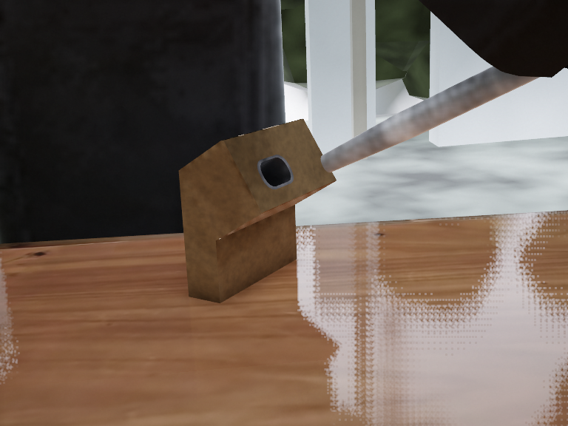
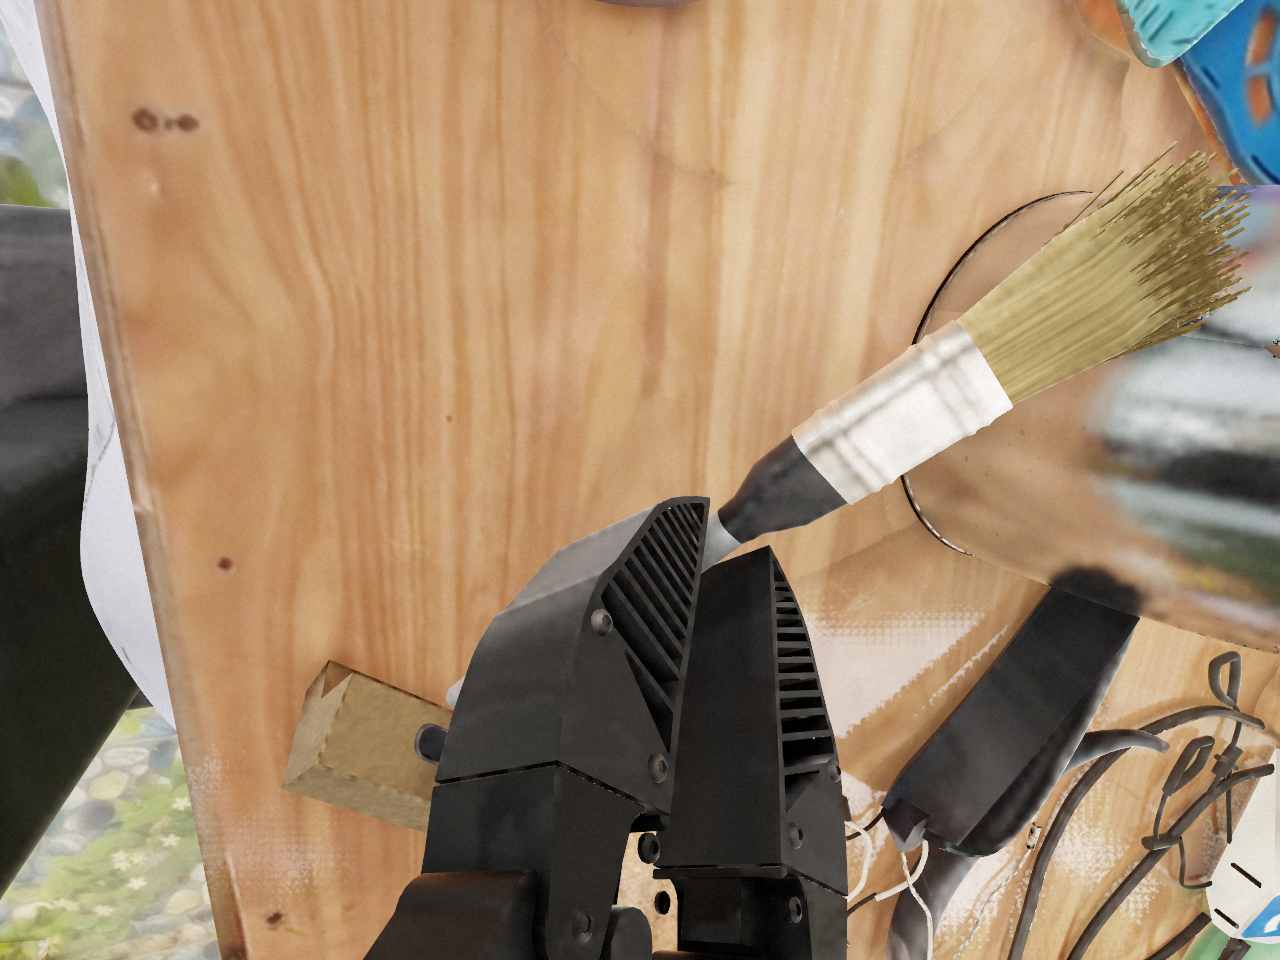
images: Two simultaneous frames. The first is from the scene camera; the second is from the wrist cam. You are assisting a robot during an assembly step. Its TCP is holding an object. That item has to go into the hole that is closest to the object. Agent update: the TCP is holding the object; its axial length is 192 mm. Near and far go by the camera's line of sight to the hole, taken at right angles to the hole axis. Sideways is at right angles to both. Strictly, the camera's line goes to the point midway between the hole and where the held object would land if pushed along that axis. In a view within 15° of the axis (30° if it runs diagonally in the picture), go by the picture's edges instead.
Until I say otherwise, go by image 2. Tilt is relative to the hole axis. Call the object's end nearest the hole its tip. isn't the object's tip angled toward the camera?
yes
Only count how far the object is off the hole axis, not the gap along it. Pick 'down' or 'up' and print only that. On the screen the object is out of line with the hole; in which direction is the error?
up
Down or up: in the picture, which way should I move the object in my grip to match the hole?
down
